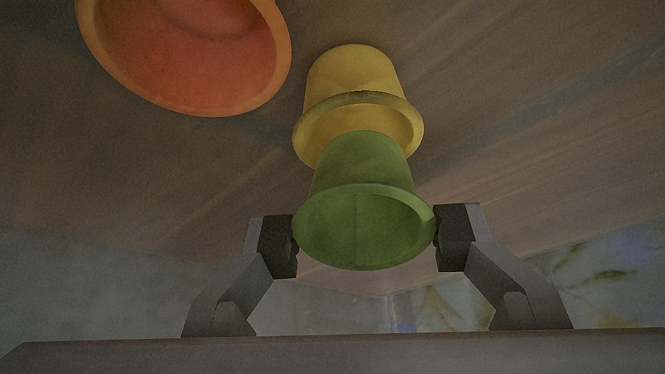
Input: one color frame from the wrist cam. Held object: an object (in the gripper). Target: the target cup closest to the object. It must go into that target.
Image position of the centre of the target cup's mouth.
[357, 143]
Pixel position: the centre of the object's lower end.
[361, 163]
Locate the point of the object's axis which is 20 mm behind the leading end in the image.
[362, 198]
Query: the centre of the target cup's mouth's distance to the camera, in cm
15.3 cm
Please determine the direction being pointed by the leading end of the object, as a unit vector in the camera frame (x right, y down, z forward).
[0.04, -0.71, 0.70]
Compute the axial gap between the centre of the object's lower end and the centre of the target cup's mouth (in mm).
7.9
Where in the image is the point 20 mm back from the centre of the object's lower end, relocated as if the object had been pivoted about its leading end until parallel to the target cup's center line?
[366, 204]
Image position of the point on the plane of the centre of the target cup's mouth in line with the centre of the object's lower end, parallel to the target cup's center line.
[359, 148]
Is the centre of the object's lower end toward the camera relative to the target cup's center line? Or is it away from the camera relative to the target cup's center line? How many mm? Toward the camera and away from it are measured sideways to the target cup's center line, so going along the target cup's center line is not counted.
3.6 mm away
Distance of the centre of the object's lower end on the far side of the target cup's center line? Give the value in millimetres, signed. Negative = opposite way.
3.6
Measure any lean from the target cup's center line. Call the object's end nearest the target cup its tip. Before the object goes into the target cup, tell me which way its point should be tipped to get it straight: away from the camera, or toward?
Toward
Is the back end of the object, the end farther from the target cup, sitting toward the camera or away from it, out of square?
Toward the camera
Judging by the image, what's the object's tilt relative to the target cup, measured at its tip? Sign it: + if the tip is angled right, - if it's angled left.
4°
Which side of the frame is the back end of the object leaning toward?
Left
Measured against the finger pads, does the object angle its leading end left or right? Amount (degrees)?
1° right
